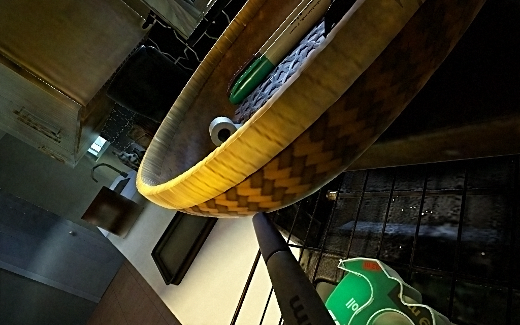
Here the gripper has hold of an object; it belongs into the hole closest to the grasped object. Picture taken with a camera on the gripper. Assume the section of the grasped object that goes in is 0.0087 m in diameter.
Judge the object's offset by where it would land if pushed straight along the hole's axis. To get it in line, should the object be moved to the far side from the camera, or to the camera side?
To the camera side, 4 mm.

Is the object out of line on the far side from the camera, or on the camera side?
On the far side from the camera, 4 mm.

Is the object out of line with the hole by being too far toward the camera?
No

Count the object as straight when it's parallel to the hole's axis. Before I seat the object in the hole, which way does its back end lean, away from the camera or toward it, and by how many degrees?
Away from the camera, by 2 degrees.
